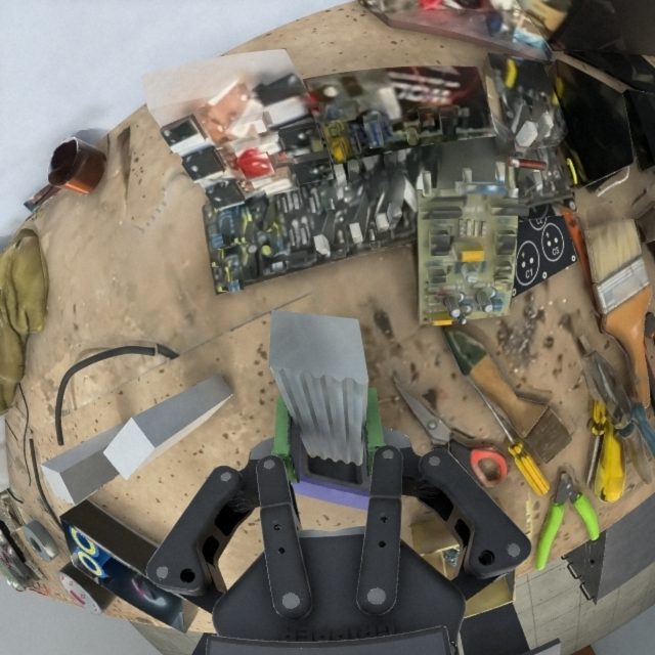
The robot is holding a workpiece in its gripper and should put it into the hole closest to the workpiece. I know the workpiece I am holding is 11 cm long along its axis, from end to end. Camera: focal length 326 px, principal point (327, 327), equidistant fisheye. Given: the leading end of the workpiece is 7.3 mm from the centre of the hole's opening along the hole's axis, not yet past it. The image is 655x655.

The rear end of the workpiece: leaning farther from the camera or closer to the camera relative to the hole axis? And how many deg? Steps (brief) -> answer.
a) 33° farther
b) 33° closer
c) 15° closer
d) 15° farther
Leading end at (333, 441)
50 mm back along its center line: (327, 410)
If it were straight, that would be at (344, 392)
The difference has a component of 19.0 px closer to the camera
At about 1.45 px/mm, that's 19.0 / 1.45 = 13.1 mm
Its rear end leans asin(13.1 / 50) = 15° that way, so its leading end points farther from the camera
So: c
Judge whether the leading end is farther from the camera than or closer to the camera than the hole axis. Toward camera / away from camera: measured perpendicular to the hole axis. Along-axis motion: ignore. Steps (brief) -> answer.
Leading end at (333, 441), hole at (333, 459)
Gap along the axis ≈ 7.3 mm
Pushed straight in, it lands at (331, 446)
Its miss has a component of 11.8 px farther from the camera
Scale that way ≈ 1.27 px/mm
Offset = 11.8 / 1.27 = 9.3 mm
So: farther
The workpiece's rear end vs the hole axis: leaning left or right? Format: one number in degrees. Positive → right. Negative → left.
-7
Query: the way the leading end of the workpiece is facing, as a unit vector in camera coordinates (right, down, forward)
[0.08, 0.62, 0.78]
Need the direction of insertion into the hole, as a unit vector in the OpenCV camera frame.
[-0.11, 0.78, 0.61]
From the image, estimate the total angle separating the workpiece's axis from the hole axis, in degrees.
17°
